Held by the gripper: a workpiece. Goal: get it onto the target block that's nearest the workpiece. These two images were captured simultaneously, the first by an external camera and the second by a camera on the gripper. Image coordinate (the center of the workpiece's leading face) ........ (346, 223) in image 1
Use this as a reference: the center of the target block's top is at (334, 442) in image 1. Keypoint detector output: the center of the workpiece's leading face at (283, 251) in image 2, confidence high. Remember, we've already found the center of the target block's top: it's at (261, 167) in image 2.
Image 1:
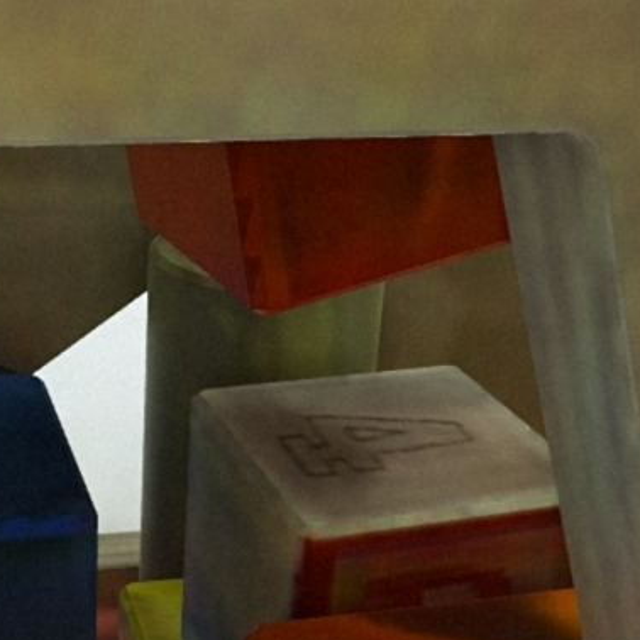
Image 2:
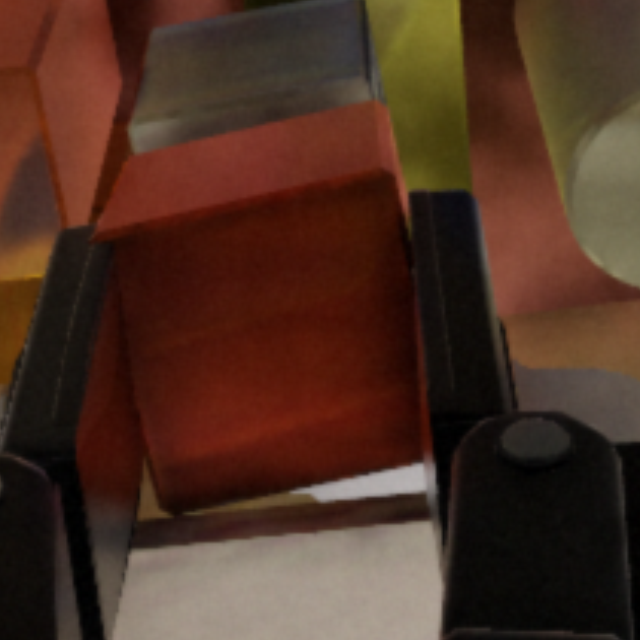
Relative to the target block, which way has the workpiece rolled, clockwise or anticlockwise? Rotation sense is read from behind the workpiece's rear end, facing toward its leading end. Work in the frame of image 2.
Anticlockwise

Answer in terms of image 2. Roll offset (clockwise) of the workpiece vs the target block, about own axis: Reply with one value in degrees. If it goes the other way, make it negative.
-2

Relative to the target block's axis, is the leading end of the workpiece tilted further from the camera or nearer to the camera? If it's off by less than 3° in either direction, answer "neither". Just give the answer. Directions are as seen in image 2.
Further

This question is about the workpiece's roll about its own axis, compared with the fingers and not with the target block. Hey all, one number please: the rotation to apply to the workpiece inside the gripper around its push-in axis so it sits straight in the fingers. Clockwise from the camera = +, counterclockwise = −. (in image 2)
9°

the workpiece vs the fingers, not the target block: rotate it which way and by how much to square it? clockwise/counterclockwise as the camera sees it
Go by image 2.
clockwise, 9°

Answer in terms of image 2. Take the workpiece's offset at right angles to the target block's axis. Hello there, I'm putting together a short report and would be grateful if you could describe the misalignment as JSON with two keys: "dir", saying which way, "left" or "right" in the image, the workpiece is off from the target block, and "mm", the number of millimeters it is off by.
{"dir": "right", "mm": 2.9}
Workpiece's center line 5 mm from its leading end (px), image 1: (339, 168)
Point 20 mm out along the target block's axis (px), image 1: (353, 230)
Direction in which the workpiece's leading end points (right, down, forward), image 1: [0.14, 0.88, 0.45]
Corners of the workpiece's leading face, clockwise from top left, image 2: (119, 155), (384, 95), (444, 345), (186, 401)
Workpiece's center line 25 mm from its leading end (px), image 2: (275, 335)
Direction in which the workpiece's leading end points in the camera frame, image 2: [0.03, -0.20, 0.98]
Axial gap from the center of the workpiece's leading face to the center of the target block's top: 19.7 mm
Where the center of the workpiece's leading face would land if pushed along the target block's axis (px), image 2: (286, 168)
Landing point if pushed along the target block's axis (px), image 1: (328, 428)

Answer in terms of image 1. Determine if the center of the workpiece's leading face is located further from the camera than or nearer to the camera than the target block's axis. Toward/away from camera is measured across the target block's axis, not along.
Further

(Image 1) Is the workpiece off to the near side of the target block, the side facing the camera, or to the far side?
far
